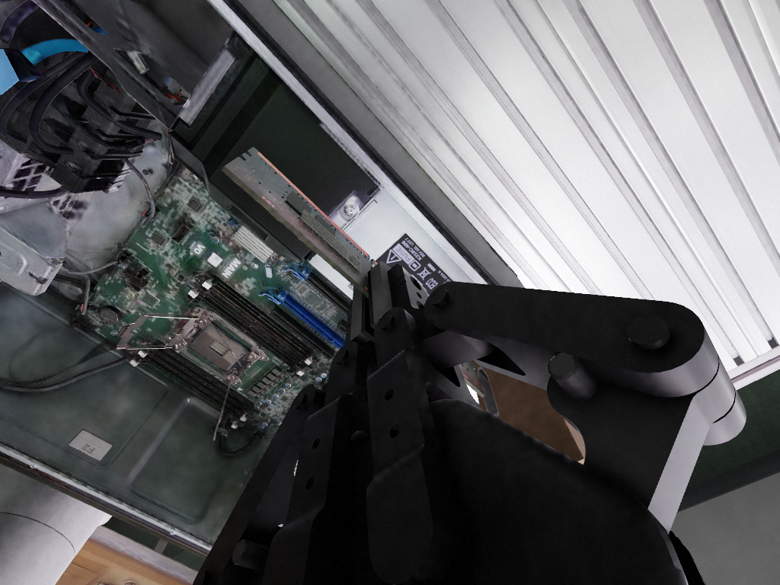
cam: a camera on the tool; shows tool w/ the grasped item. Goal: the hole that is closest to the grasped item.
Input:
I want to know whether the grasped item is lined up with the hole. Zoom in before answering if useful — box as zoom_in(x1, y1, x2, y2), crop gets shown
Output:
zoom_in(300, 180, 610, 490)
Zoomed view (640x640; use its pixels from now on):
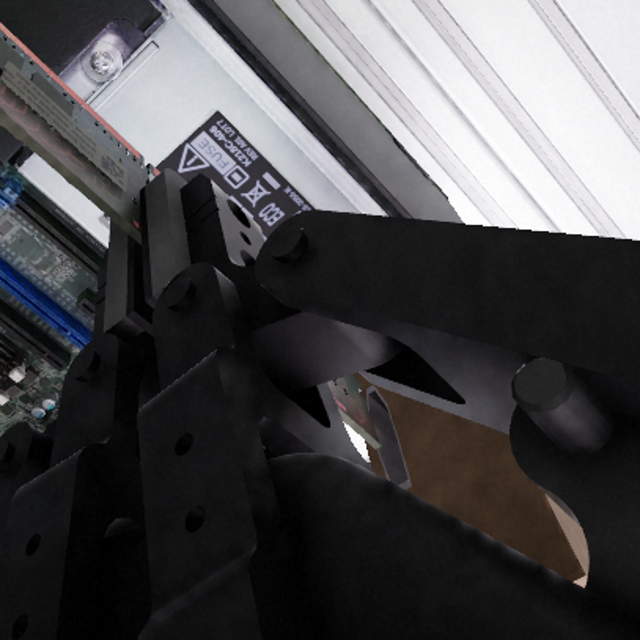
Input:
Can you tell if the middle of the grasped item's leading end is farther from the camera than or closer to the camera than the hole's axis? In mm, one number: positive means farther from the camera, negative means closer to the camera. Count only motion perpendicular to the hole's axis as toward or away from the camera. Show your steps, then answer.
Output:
Leading end at (361, 396), hole at (384, 434)
Gap along the axis ≈ 21.2 mm
Pushed straight in, it lands at (415, 446)
Its miss has a component of 31.0 px closer to the camera
Scale that way ≈ 2.83 px/mm
Offset = 31.0 / 2.83 = 11.0 mm
=> -11.0
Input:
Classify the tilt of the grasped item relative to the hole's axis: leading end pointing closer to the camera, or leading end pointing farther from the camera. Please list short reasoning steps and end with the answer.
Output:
Leading end at (361, 396)
50 mm back along its center line: (220, 267)
If it were straight, that would be at (213, 259)
The difference has a component of 9.6 px closer to the camera
At about 1.82 px/mm, that's 9.6 / 1.82 = 5.3 mm
Its tail end leans asin(5.3 / 50) = 6° that way, so its leading end points farther from the camera
=> Farther
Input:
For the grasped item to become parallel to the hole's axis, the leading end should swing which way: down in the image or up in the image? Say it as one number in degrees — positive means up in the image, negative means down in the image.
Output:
0
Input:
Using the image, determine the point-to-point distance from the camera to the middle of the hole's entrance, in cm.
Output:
20.2 cm
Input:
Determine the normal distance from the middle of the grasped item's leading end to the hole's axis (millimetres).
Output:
11.3 mm
